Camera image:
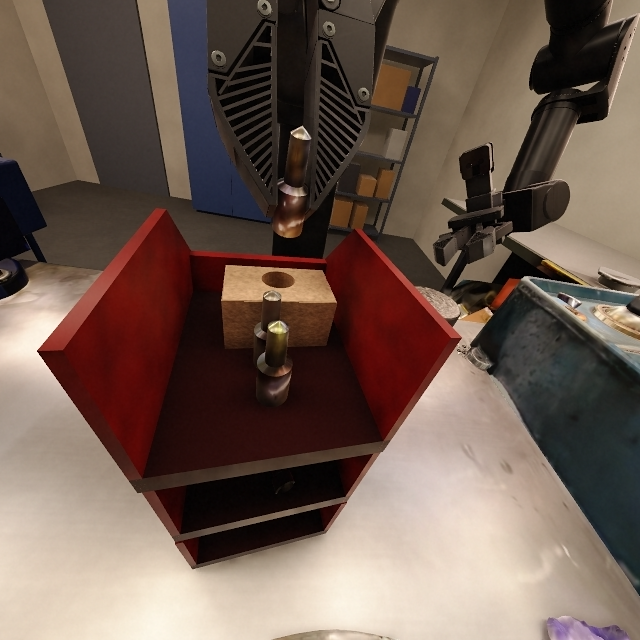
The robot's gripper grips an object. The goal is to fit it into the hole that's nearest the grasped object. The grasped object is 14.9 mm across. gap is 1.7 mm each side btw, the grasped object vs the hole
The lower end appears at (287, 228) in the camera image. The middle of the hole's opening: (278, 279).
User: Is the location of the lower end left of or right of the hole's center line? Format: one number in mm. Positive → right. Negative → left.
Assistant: 2

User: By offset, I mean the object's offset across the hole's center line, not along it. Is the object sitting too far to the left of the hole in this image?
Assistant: No

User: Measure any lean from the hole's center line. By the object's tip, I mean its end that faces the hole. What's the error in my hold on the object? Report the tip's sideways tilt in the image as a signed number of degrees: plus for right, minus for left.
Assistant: -2°

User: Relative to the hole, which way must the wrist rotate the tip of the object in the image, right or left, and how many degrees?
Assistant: Right, 2 degrees

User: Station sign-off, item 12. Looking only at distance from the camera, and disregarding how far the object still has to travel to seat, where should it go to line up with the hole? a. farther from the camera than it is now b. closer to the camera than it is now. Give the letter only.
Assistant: b

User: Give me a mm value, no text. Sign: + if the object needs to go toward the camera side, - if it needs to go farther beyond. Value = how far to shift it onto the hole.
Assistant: 5

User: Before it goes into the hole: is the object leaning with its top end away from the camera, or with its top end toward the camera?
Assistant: toward

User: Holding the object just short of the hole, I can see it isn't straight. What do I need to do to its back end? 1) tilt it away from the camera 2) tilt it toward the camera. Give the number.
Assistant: 1

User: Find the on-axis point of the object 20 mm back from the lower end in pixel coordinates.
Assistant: (292, 190)

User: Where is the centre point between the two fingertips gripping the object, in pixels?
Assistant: (289, 211)

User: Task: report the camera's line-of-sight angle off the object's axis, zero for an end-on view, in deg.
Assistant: 55

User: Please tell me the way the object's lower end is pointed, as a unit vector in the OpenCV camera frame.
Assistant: [-0.23, 0.57, 0.79]

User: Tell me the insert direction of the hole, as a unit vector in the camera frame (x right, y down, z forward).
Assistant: [-0.17, 0.78, 0.61]

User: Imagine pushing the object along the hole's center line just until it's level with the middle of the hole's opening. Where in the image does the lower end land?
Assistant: (282, 275)

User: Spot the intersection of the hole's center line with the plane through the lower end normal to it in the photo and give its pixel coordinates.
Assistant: (282, 230)
